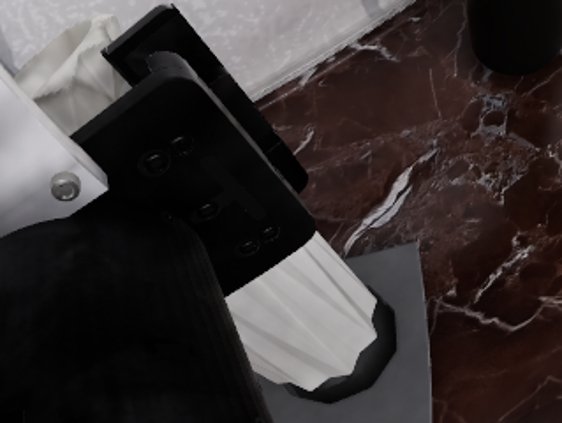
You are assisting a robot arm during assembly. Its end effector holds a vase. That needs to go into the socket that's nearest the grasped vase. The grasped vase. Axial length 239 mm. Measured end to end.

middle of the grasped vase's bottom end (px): (318, 332)
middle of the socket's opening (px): (331, 341)
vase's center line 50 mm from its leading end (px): (283, 303)
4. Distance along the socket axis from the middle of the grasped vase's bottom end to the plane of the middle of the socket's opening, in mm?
Hard to tell from this far: about 0 to 32 mm. A closer look would settle it.
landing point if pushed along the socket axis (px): (325, 337)
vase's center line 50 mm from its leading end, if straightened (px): (295, 315)
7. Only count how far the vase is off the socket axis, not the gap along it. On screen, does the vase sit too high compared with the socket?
Yes
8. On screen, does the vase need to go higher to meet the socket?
No
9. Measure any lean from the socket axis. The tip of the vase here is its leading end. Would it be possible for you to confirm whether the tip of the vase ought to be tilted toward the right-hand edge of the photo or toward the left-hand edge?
It ought to be tilted toward the left-hand edge.
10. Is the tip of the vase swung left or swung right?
It's swung right.
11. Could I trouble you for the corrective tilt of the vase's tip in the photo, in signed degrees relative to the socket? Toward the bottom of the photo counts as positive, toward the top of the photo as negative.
-11.8°
